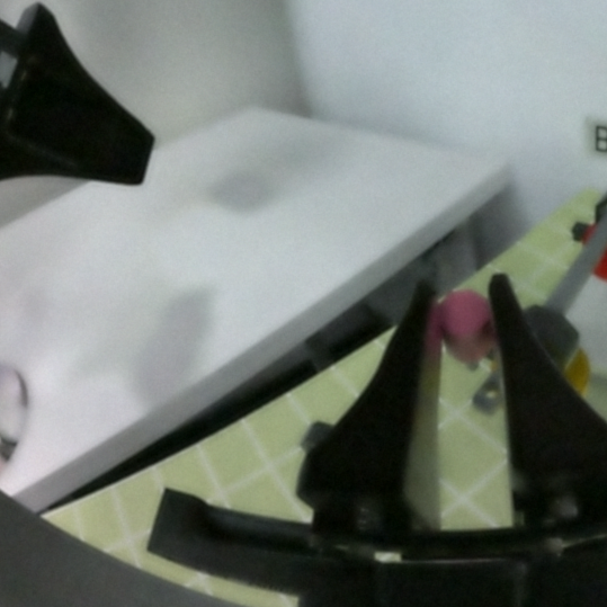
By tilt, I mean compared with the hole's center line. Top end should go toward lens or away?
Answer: away

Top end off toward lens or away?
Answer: toward

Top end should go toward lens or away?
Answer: away

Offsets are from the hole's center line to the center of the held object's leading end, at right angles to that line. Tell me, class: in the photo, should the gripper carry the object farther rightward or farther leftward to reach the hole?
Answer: It should carry it farther rightward.

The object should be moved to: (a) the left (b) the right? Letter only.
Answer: b

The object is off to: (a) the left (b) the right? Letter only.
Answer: a

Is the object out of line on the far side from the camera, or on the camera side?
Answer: On the far side from the camera, 9 mm.

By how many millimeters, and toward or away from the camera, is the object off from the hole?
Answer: 9 mm away from the camera.
